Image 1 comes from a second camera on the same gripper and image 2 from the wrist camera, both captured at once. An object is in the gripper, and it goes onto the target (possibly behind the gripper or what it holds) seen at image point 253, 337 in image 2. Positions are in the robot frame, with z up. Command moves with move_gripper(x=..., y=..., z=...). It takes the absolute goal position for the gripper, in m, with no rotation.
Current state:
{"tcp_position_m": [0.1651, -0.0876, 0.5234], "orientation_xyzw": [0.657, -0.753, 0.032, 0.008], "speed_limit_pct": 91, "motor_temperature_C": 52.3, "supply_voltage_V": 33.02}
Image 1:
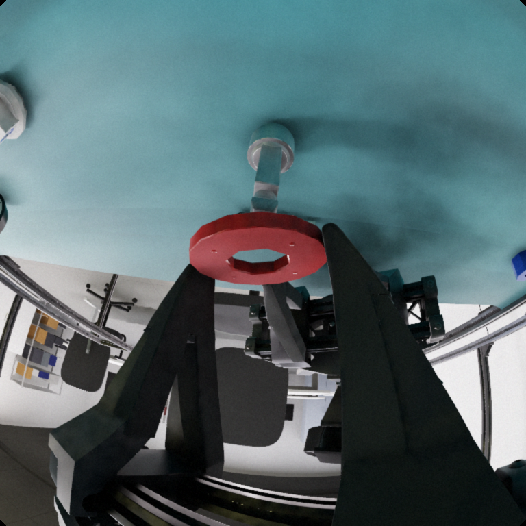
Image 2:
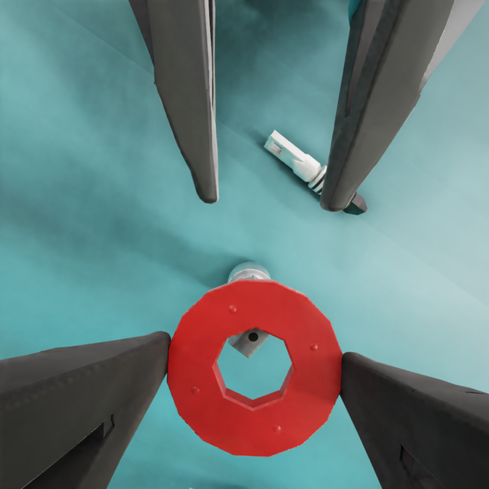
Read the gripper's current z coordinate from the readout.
0.5234 m

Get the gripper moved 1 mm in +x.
move_gripper(x=0.1661, y=-0.0876, z=0.5234)

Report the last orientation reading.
[0.657, -0.753, 0.032, 0.008]

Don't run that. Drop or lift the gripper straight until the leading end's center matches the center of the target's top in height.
move_gripper(x=0.1651, y=-0.0876, z=0.5117)
